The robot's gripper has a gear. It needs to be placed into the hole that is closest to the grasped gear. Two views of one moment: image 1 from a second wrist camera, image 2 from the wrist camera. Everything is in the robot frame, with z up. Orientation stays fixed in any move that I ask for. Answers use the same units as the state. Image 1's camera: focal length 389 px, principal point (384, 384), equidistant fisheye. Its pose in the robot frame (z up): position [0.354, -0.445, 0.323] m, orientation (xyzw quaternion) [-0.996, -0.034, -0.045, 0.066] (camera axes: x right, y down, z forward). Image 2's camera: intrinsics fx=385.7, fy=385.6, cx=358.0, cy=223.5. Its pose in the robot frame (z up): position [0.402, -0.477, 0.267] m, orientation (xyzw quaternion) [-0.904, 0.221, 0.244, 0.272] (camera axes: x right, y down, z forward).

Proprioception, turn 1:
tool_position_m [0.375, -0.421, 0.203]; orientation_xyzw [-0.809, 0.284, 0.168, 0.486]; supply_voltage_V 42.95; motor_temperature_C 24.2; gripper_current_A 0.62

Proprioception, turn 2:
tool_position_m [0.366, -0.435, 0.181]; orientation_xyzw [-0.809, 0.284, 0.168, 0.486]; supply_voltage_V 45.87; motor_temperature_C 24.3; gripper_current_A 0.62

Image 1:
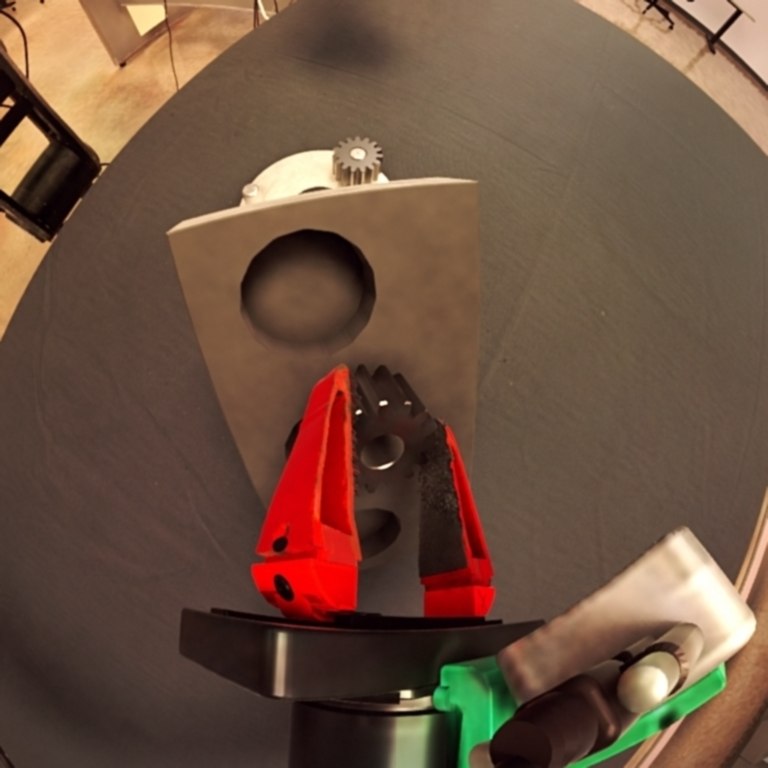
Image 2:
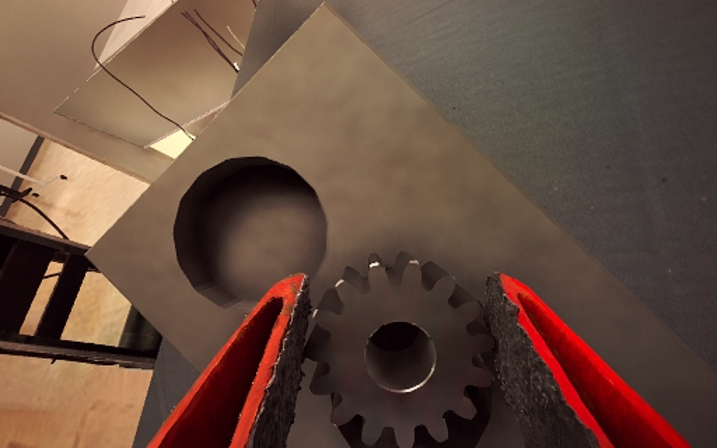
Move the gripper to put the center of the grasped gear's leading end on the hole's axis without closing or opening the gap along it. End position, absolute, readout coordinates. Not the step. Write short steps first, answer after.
Now at [0.366, -0.435, 0.181]
Move by [-0.007, -0.018, -0.011]
x: 0.366 - 0.007 = 0.359
y: -0.435 - 0.018 = -0.453
z: 0.181 - 0.011 = 0.170
Answer: [0.359, -0.453, 0.170]
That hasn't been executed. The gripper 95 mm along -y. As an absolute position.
[0.366, -0.530, 0.181]
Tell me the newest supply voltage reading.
45.87 V
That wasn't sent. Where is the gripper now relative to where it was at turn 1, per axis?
[-0.009, -0.014, -0.022]
